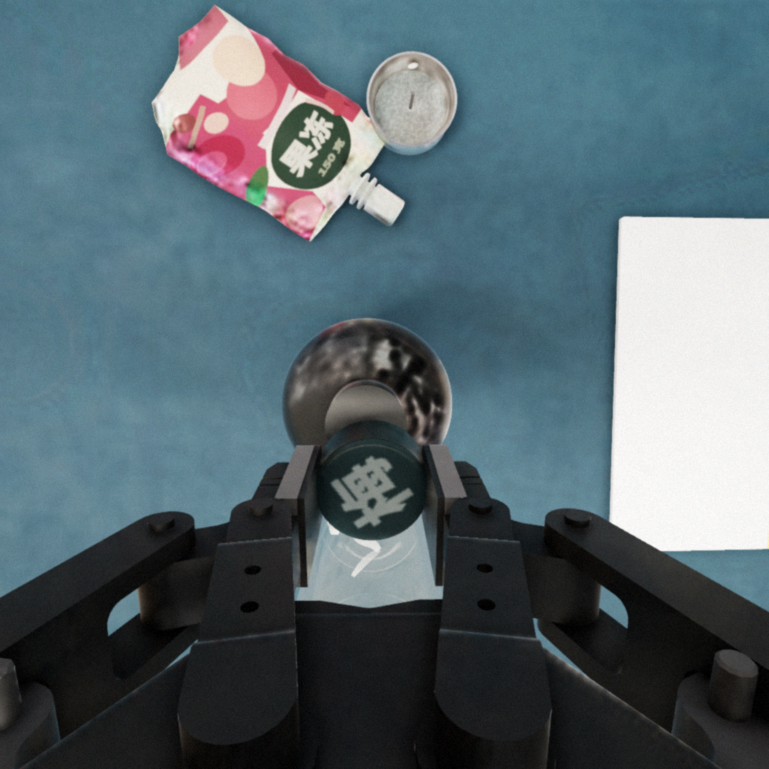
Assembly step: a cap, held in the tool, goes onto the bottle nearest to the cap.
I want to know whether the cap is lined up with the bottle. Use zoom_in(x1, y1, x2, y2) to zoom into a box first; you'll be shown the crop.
zoom_in(270, 350, 540, 620)
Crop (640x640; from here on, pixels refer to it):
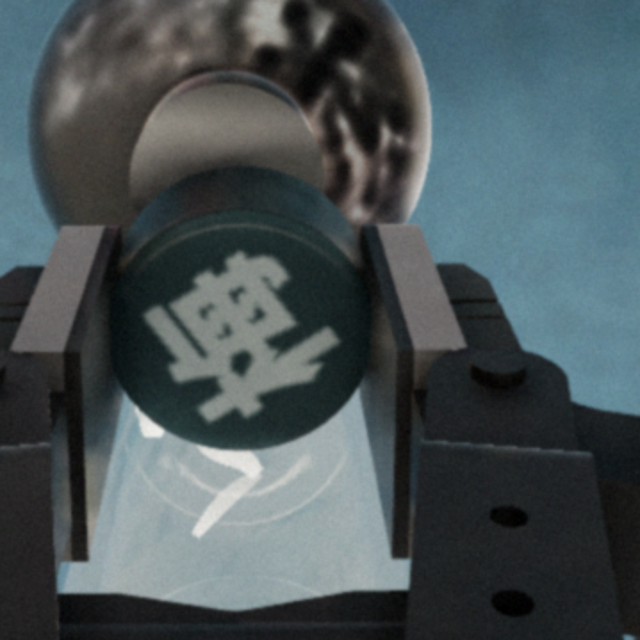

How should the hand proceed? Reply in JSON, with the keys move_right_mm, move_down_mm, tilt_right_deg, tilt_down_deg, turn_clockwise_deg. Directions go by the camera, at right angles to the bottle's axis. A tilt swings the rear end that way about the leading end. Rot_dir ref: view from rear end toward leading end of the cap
{"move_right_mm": -1.7, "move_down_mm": -11.5, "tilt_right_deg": 1, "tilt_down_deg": -11, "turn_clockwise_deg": 0}
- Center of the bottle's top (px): [227, 180]
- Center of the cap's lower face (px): [241, 279]
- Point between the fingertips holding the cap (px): [241, 323]
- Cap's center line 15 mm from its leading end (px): [240, 339]
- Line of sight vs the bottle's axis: 10°
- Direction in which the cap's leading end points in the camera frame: [-0.01, -0.29, 0.96]
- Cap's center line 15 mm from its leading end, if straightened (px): [242, 313]
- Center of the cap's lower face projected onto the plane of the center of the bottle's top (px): [241, 271]
